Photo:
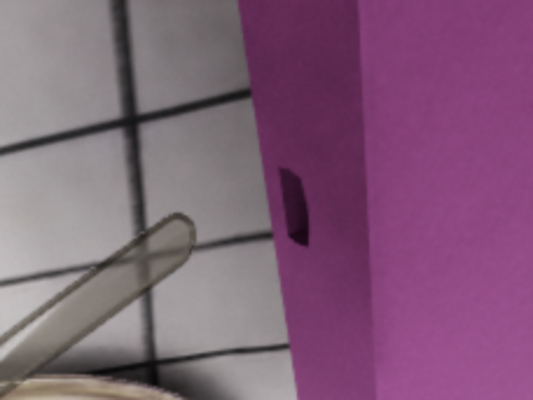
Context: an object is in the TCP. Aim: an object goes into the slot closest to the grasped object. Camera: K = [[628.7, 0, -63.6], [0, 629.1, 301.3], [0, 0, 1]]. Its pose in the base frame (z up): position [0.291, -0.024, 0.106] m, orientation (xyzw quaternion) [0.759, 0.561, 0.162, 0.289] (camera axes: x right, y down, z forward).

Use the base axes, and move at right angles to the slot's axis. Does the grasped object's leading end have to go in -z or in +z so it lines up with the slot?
+z

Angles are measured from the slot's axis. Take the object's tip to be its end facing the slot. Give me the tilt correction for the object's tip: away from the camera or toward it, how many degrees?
Toward the camera, 10.7°

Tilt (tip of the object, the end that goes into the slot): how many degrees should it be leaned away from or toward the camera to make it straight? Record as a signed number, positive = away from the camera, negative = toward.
-10.7°

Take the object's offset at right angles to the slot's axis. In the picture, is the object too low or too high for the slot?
It's too high in the picture.

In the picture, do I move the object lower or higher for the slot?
Move it lower in the picture.

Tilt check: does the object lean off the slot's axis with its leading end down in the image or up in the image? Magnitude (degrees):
Up, 8.8 deg

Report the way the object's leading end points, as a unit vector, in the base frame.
[-0.09, 0.85, -0.52]

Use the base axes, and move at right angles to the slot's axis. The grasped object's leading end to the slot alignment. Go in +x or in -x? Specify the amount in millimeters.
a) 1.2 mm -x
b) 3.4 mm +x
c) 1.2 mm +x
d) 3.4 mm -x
b

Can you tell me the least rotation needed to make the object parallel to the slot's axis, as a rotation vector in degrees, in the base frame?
[14, 1, 0]
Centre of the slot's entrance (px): [295, 209]
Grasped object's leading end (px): [195, 226]
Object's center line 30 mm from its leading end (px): [51, 330]
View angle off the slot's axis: 63.7 deg
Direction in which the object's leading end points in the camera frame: [0.81, -0.56, 0.14]
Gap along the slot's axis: 15.1 mm
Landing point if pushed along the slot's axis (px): [280, 184]
